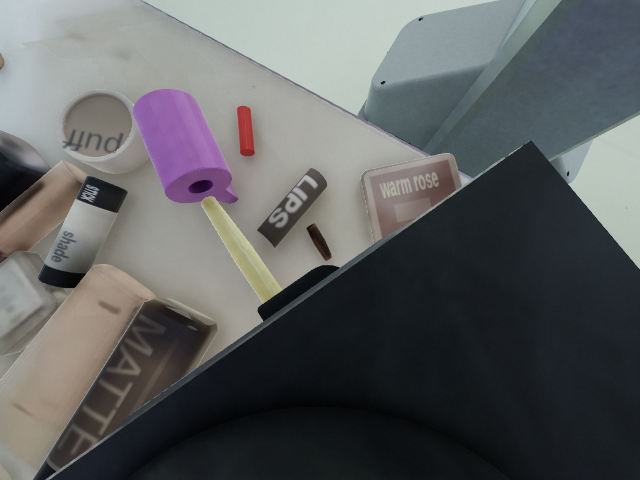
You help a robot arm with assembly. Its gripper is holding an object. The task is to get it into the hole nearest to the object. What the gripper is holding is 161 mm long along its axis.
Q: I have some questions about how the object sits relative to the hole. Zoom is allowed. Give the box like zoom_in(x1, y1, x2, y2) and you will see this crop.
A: zoom_in(150, 140, 270, 260)
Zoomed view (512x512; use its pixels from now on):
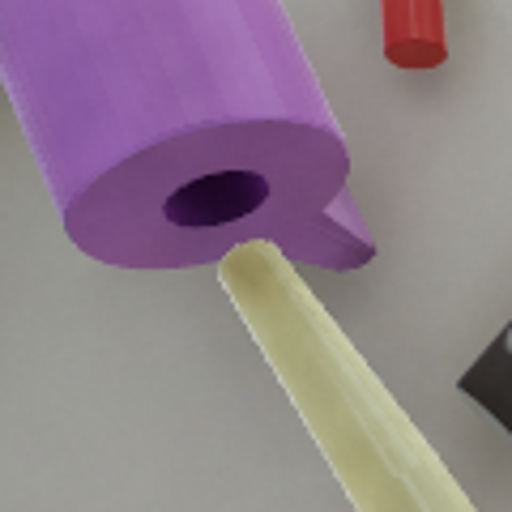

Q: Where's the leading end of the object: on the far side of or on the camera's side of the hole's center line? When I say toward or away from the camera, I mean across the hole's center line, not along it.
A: Camera's side

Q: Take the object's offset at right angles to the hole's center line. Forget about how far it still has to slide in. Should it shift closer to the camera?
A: No
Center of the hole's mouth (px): (217, 200)
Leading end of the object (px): (242, 254)
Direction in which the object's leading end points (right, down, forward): [-0.59, -0.80, 0.09]
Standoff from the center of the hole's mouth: 8.9 mm
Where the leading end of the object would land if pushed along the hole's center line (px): (212, 187)
